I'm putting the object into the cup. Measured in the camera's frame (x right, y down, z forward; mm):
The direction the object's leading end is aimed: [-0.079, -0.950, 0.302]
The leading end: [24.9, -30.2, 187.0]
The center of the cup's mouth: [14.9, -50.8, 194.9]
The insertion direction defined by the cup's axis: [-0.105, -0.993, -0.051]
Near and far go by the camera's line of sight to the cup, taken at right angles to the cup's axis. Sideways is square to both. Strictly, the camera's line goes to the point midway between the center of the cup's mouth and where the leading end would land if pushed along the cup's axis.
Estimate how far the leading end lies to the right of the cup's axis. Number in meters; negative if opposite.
+0.0088

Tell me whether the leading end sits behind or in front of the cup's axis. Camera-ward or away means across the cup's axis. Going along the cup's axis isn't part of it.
in front

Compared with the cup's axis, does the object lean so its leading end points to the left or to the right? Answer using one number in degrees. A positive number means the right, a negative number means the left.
-1.3

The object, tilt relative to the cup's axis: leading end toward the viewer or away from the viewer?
away
